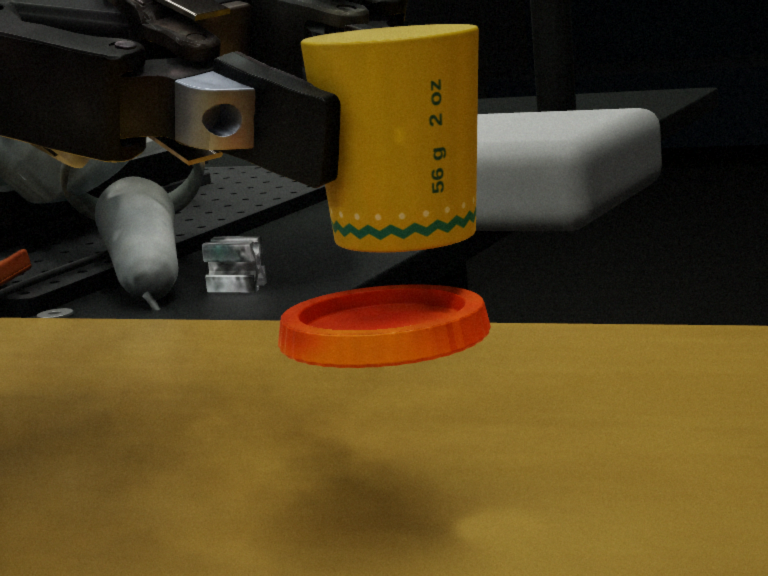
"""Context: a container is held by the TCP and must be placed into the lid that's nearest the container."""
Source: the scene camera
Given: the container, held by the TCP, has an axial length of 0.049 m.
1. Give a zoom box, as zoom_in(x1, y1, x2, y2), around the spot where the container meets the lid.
zoom_in(190, 0, 610, 420)
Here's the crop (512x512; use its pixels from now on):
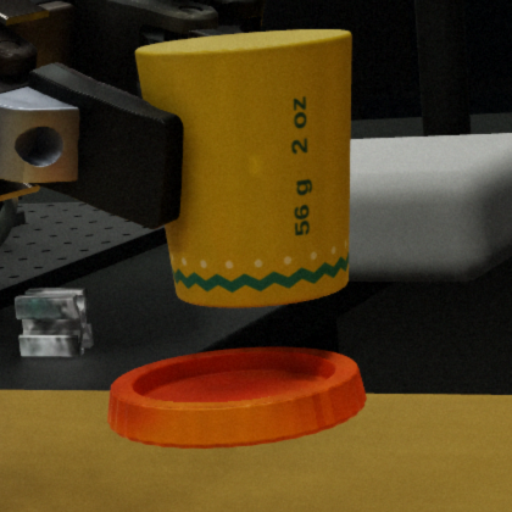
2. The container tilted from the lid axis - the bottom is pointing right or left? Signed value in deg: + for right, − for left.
0
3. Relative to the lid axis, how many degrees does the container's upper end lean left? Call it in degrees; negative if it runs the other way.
0
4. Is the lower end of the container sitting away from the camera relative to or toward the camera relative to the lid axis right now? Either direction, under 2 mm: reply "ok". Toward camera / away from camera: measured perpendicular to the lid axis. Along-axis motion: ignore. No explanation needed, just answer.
away
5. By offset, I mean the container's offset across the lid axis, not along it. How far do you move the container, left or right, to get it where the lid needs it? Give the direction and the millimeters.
7.1 mm left
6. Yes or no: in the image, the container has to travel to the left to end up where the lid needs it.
Yes
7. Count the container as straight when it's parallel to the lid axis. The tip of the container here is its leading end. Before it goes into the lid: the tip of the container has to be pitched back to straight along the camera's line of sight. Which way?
Toward the lens
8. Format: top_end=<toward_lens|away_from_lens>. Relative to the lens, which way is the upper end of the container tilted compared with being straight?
top_end=toward_lens
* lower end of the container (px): (262, 288)
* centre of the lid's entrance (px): (233, 375)
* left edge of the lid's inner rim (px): (132, 384)
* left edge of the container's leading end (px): (176, 295)
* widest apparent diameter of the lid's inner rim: 202 px
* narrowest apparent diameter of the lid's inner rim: 47 px
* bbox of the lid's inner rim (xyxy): [133, 351, 335, 402]
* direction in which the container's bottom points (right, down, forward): [0.08, 0.97, 0.25]
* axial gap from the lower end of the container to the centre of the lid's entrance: 13.7 mm
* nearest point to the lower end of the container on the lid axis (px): (227, 305)
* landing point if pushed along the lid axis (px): (268, 354)
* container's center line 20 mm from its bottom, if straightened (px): (254, 188)
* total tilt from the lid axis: 2 deg
